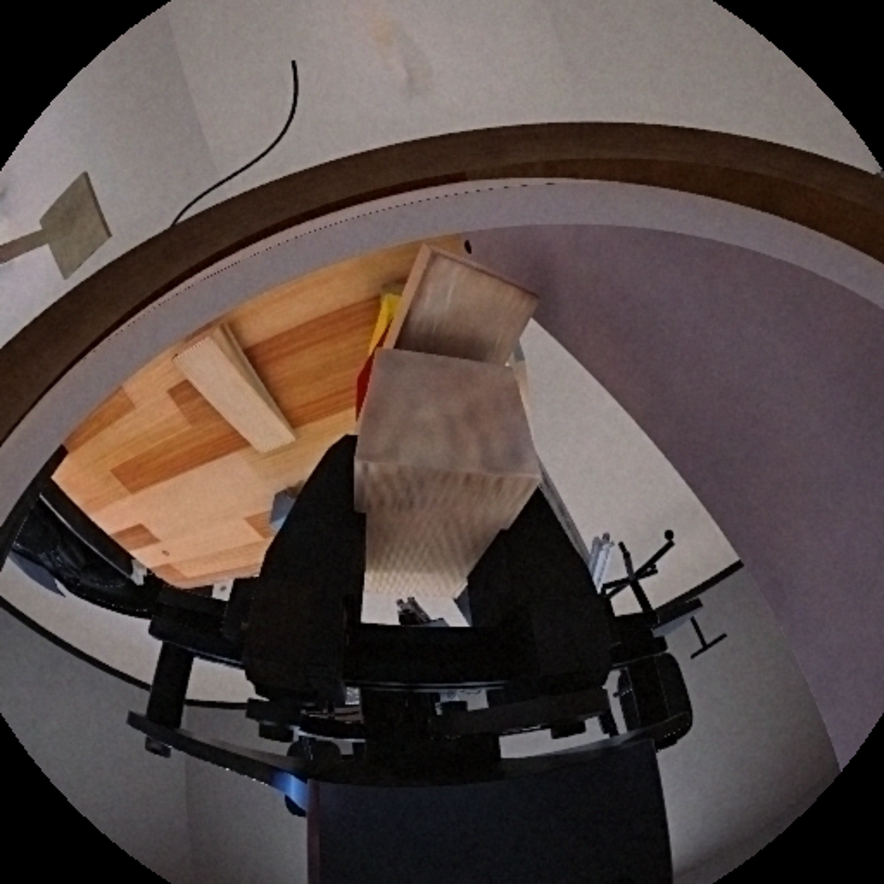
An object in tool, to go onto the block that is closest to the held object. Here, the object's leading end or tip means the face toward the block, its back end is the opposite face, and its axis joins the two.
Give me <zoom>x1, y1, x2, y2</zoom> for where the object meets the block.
<zoom>170, 80, 710, 620</zoom>
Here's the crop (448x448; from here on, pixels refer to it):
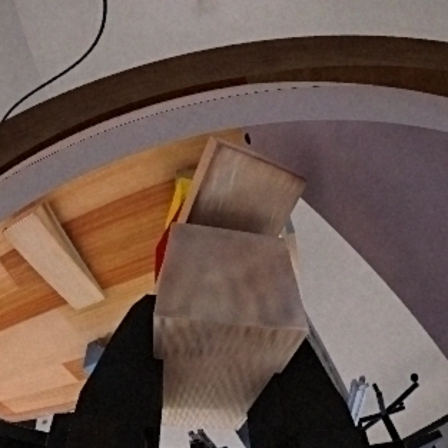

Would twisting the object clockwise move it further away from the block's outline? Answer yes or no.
No

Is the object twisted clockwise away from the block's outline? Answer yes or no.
No

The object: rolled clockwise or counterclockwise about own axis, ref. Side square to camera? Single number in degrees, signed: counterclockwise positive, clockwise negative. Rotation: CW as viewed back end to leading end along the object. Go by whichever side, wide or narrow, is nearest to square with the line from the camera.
-8

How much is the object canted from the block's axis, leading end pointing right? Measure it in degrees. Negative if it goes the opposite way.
10

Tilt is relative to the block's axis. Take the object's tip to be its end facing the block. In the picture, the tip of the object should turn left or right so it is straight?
left

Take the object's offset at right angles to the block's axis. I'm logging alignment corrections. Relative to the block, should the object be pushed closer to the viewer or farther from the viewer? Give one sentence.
It should be pushed closer to the viewer.

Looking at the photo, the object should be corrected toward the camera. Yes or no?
Yes

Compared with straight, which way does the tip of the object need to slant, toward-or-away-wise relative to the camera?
Away from the camera

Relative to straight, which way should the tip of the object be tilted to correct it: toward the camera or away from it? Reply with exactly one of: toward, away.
away

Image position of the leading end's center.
[211, 308]

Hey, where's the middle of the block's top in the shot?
[206, 290]

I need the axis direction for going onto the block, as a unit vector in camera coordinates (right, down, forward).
[-0.18, -0.63, 0.75]

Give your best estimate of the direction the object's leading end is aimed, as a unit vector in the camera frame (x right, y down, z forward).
[-0.02, -0.74, 0.67]

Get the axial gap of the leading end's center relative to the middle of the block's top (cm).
0.7 cm

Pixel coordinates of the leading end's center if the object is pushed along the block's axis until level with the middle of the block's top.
[208, 294]

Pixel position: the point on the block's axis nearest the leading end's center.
[209, 304]

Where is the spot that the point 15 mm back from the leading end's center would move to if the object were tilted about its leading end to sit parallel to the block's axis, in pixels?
[219, 343]

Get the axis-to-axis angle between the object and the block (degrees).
12°
